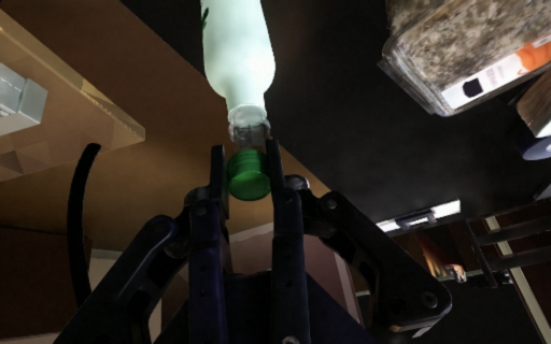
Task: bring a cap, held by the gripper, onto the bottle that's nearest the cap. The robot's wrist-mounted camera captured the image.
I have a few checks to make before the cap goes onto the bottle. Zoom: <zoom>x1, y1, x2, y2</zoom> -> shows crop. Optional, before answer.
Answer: <zoom>200, 100, 310, 210</zoom>
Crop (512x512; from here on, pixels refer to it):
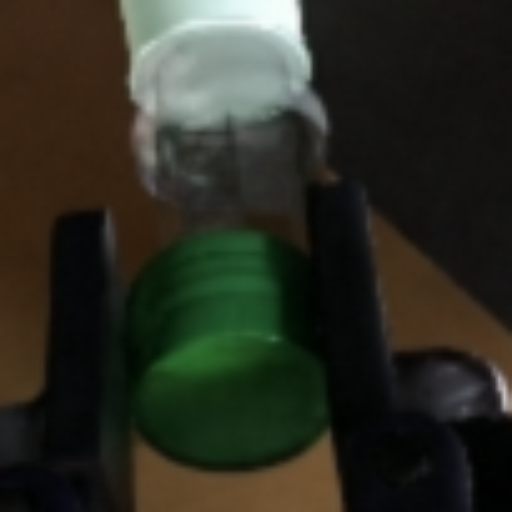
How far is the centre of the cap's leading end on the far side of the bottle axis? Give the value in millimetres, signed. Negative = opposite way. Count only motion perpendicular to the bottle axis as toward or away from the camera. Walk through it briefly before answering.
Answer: Leading end at [229, 302], bottle at [246, 251]
Gap along the axis ≈ 6.9 mm
Pushed straight on, it lands at [222, 254]
Its miss has a component of 0.2 px further from the camera
Scale that way ≈ 4.02 px/mm
Offset = 0.2 / 4.02 = 0.0 mm
Answer: 0.0
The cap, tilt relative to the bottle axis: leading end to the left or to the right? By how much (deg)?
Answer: right, 3°
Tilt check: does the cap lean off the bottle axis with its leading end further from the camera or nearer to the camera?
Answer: further
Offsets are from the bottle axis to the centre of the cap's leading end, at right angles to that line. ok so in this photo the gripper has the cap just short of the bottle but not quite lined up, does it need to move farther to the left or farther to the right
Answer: farther to the right
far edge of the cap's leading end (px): [238, 372]
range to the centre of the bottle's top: 16.9 cm
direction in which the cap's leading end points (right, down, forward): [-0.10, -0.72, 0.68]
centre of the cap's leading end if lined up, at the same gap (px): [253, 299]
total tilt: 17°
